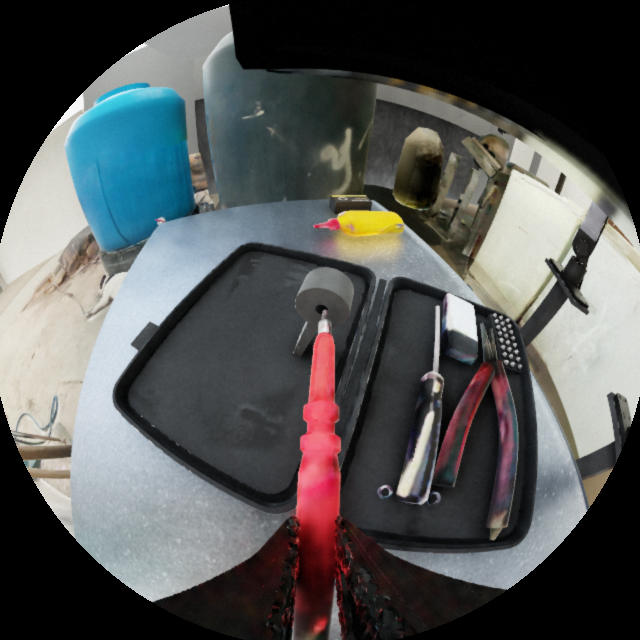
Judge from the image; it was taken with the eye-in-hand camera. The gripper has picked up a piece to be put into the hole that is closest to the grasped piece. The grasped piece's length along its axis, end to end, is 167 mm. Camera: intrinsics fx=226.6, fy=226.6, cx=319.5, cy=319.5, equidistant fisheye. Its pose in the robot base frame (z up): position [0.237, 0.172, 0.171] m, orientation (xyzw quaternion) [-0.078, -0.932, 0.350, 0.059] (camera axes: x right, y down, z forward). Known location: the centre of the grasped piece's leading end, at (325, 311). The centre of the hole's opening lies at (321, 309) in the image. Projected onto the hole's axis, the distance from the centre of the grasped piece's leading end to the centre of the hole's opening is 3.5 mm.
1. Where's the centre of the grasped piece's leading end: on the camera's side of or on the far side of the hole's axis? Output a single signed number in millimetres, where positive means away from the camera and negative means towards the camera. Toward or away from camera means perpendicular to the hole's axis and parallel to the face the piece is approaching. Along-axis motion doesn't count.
-3.3
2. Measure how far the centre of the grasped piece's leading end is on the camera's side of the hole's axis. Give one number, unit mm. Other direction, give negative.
3.3
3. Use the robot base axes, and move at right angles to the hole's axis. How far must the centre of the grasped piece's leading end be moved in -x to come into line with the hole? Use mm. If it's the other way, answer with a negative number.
-2.5
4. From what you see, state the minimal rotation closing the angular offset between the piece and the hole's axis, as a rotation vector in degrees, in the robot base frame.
[0, 0, -11]
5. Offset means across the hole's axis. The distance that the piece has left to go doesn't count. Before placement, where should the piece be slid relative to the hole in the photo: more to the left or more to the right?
It should be slid more to the left.
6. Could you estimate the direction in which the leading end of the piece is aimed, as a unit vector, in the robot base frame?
[-0.22, -0.97, 0.00]
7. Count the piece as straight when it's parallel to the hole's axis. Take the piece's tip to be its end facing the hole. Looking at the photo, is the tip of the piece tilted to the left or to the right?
To the left.
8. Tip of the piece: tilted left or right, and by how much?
Left by 11°
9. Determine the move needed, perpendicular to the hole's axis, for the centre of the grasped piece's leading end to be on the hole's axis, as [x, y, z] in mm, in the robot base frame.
[2.5, -1.1, -2.9]
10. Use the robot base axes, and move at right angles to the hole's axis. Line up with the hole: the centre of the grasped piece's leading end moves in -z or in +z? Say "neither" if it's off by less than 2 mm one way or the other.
-z
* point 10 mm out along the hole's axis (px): (317, 322)
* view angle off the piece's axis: 46°
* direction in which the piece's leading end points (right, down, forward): [0.04, -0.75, 0.66]
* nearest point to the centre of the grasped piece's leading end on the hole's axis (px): (320, 314)
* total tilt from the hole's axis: 11°
